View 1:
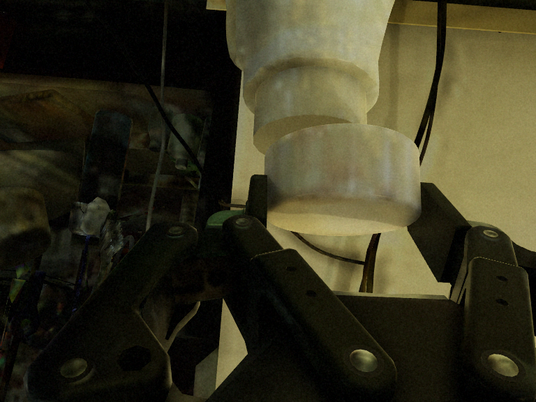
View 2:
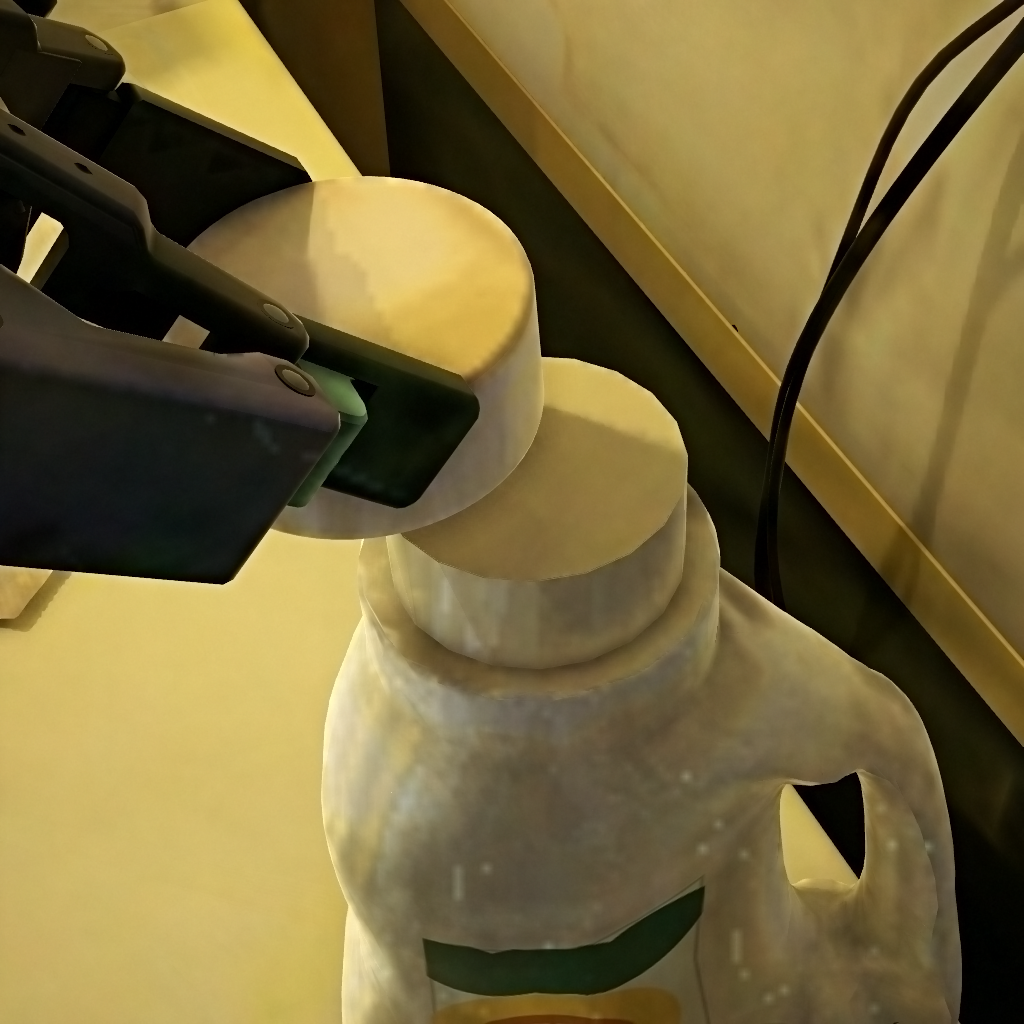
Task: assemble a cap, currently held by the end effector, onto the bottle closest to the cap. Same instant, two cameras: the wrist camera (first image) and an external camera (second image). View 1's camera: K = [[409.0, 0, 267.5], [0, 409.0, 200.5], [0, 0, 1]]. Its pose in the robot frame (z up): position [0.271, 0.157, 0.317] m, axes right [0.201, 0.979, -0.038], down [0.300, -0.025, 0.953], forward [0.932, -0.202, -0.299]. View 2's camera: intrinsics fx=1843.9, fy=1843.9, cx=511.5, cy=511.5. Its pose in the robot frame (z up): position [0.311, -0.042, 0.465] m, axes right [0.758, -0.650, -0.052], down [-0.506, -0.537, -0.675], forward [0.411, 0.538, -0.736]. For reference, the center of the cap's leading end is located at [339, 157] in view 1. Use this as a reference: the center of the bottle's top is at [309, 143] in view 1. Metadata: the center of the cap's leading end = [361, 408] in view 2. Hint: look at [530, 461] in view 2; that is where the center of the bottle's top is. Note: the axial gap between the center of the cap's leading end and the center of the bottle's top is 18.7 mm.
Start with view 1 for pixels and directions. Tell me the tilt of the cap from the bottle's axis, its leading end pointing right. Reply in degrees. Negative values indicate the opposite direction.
0
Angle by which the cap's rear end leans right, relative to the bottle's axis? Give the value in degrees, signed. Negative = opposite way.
0
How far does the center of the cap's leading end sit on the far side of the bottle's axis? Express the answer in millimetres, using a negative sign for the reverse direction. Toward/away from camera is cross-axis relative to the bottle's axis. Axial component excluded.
-24.8
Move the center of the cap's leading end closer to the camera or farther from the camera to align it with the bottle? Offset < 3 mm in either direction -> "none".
farther
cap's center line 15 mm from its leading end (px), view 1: [339, 191]
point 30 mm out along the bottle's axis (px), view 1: [309, 201]
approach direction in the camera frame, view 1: [0.04, -0.95, 0.30]
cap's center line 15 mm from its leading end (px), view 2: [352, 342]
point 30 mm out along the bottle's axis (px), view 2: [523, 336]
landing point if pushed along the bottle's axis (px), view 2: [373, 484]
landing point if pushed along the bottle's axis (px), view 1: [338, 117]
